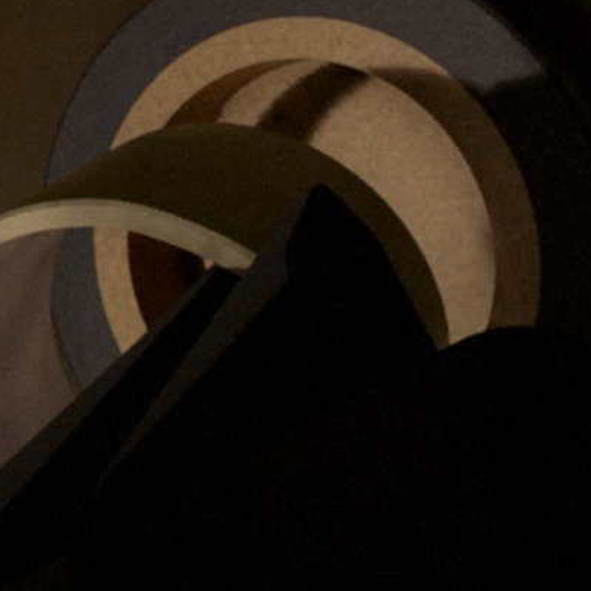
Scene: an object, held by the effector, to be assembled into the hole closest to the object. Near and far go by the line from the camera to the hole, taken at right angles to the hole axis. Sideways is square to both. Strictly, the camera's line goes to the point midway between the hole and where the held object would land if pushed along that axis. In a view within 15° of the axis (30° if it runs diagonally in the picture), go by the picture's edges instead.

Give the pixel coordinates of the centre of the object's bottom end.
[230, 335]
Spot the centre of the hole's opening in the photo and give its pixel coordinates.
[297, 254]
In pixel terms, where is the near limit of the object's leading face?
[409, 229]
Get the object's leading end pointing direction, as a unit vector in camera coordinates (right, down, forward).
[0.26, -0.19, 0.95]
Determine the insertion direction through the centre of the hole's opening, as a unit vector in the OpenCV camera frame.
[0.35, -0.02, 0.94]
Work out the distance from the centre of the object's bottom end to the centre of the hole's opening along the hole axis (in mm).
33.7
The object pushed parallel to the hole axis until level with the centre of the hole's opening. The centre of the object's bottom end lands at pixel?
[294, 293]
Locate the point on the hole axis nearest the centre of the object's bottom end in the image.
[234, 289]
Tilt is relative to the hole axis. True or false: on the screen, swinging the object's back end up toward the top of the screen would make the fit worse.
False
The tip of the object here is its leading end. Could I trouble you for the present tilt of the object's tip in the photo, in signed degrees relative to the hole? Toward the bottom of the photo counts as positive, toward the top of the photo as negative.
-11°
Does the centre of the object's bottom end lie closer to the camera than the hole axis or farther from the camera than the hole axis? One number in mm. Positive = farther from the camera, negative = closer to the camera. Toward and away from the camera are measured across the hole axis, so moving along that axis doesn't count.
5.6
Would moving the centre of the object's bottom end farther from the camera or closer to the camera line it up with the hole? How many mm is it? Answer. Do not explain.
5.6 mm closer
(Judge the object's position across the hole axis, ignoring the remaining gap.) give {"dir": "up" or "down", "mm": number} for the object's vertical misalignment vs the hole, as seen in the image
{"dir": "down", "mm": 7.0}
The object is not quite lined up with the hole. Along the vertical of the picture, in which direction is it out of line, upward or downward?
Downward
